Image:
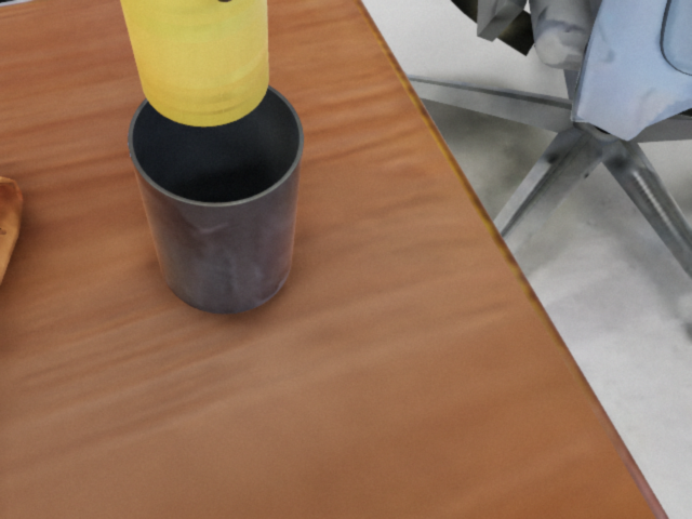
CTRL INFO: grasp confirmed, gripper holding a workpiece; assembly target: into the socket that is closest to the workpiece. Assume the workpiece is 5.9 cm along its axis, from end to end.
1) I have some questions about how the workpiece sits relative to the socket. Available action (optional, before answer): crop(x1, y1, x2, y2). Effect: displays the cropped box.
crop(60, 0, 380, 320)
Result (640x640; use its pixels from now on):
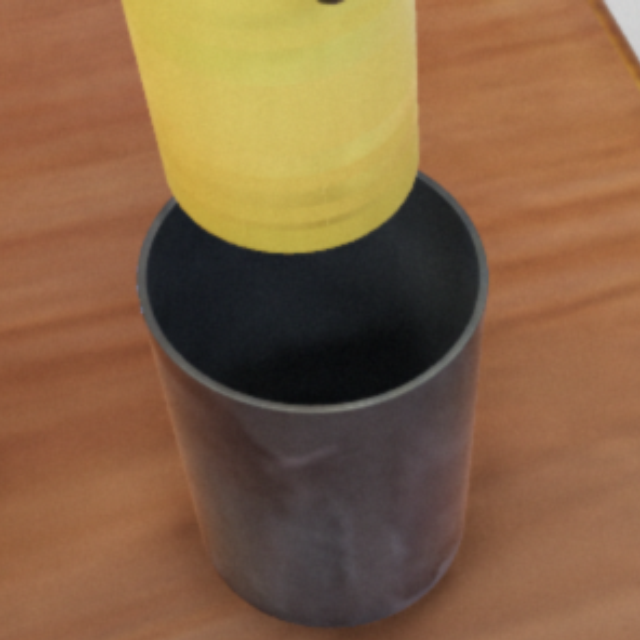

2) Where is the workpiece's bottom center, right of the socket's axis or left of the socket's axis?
Left

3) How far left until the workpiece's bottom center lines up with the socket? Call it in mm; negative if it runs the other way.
-1.6

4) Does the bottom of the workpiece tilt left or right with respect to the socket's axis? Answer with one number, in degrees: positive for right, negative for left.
2

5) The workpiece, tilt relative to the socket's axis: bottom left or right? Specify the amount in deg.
Right, 2 degrees

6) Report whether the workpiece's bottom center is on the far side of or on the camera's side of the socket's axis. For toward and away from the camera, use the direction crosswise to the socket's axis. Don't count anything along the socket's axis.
Far side

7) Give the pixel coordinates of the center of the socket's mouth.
[315, 269]

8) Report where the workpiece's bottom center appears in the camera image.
[293, 156]

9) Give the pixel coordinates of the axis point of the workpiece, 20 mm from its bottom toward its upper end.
[275, 22]

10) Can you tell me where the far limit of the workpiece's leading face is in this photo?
[285, 66]

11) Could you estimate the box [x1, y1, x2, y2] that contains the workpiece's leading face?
[165, 67, 418, 254]

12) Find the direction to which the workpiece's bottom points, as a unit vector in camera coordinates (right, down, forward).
[-0.08, 0.48, 0.87]

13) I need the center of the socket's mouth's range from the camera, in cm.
18.0 cm

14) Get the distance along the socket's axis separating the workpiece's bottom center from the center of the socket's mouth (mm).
15.4 mm

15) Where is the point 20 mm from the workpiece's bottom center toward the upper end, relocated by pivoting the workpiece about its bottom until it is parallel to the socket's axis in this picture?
[280, 20]

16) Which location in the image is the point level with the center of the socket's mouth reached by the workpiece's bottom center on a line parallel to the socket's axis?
[301, 243]

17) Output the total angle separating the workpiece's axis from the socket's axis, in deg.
2 degrees
